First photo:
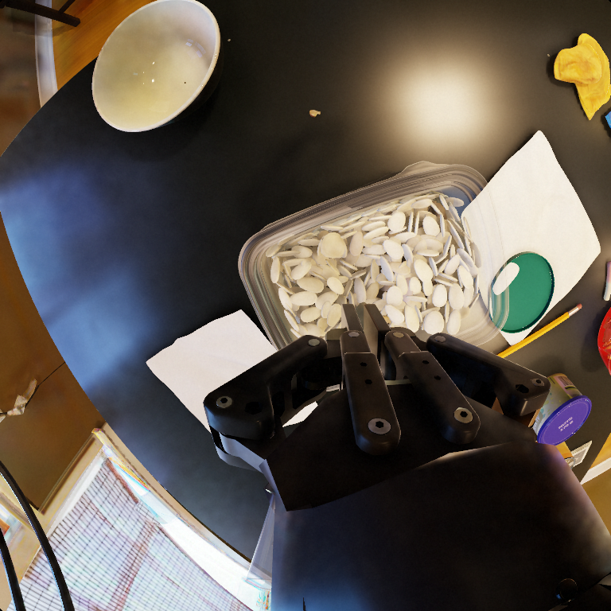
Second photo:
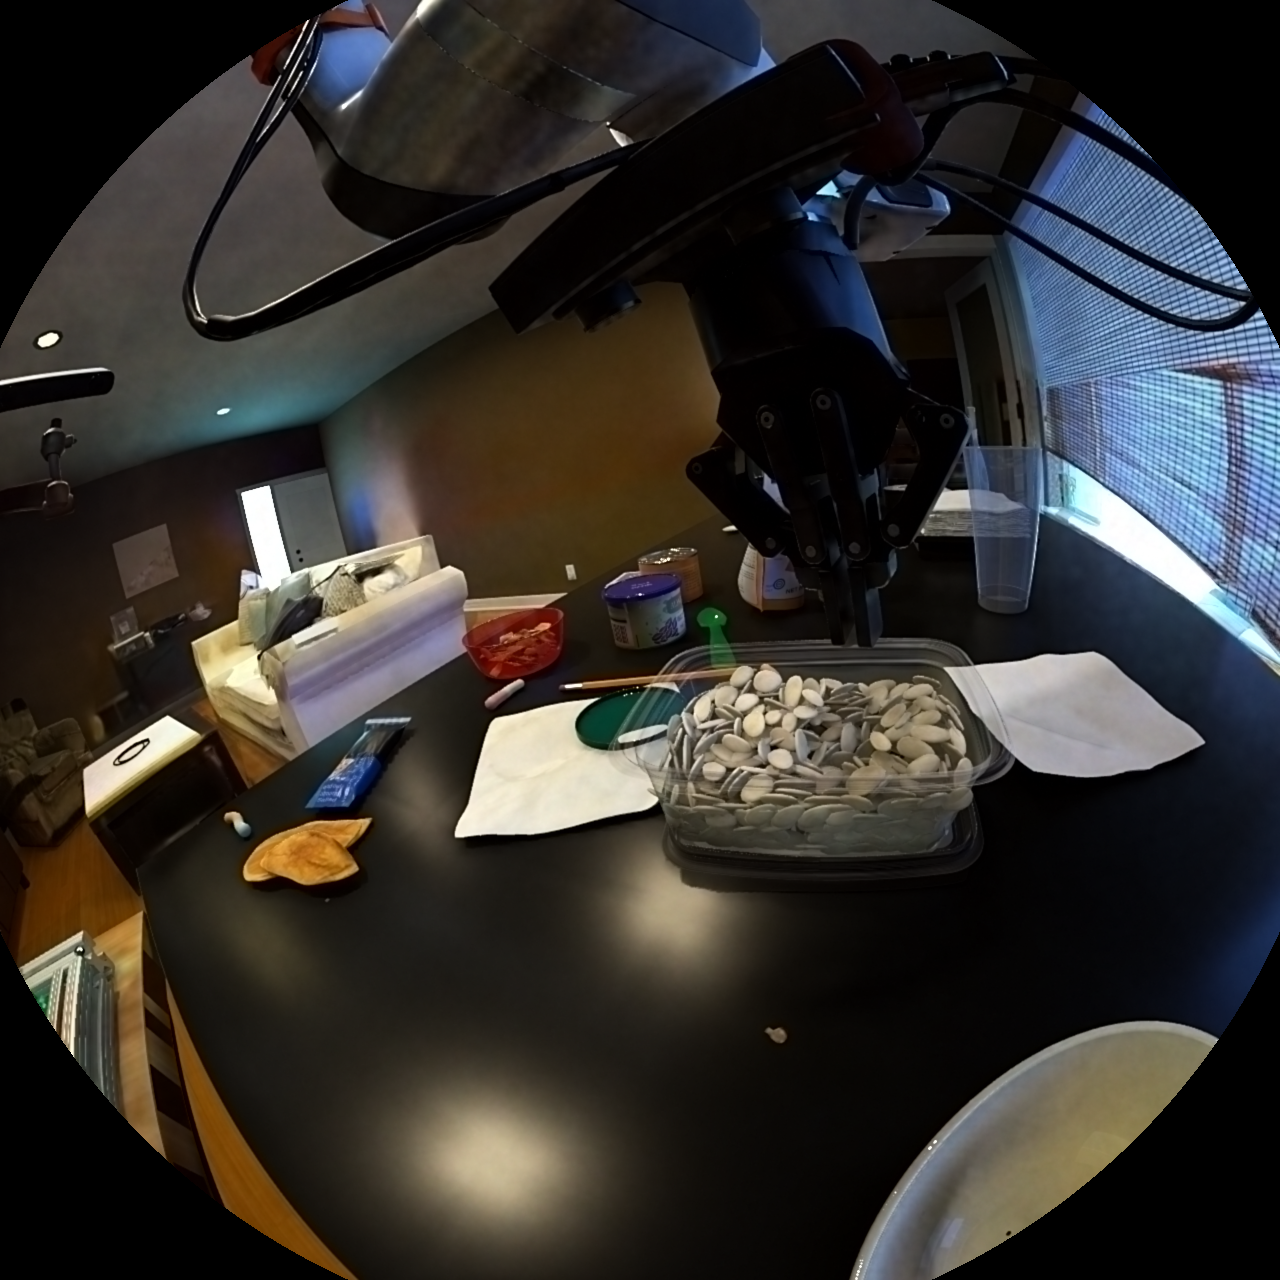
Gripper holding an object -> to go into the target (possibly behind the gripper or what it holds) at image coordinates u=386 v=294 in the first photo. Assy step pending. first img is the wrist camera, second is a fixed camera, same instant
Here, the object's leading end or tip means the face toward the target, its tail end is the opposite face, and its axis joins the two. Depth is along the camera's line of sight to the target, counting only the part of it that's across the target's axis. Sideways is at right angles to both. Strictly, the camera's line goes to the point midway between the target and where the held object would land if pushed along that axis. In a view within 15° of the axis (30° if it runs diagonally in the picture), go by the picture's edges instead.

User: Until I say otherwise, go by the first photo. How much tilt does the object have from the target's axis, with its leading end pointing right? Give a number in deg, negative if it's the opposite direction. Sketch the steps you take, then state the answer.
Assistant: Leading end at [360, 318]
10 mm back along its center line: [365, 323]
If it were straight, that would be at [361, 326]
The difference has a component of 4.2 px right
At about 1.78 px/mm, that's 4.2 / 1.78 = 2.4 mm
Its tail end leans asin(2.4 / 10) = 14° that way, so its leading end points left
Answer: -14
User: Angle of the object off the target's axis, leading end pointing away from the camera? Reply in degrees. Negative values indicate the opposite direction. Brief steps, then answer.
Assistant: Leading end at [360, 318]
10 mm back along its center line: [365, 323]
If it were straight, that would be at [361, 326]
The difference has a component of 2.1 px toward the camera
At about 1.56 px/mm, that's 2.1 / 1.56 = 1.3 mm
Its tail end leans asin(1.3 / 10) = 7° that way, so its leading end points away from the camera
Answer: +7
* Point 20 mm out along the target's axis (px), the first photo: [391, 307]
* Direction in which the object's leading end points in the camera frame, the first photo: [-0.09, -0.22, 0.97]
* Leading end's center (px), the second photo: [854, 637]
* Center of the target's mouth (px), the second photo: [814, 693]
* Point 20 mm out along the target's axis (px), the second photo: [813, 657]
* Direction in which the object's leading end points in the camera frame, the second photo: [0.44, 0.83, 0.34]
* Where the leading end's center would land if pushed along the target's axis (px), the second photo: [854, 697]
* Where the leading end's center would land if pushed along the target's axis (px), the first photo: [357, 297]
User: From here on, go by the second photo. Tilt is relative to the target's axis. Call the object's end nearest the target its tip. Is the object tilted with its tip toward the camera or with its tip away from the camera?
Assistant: It's tilted 7° with its tip away from the camera.
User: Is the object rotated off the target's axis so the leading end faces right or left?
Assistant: Right
